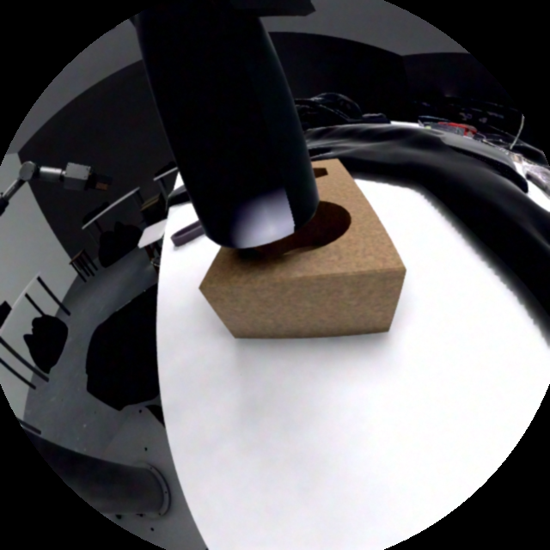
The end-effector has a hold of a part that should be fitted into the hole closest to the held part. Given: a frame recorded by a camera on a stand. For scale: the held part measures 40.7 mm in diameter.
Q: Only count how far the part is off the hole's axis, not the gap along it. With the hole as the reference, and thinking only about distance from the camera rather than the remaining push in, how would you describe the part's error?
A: Closer to the camera than the target
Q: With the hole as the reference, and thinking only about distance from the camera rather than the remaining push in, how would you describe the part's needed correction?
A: Further from the camera
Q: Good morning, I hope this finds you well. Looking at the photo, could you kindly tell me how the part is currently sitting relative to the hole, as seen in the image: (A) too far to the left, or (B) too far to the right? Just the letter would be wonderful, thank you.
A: A
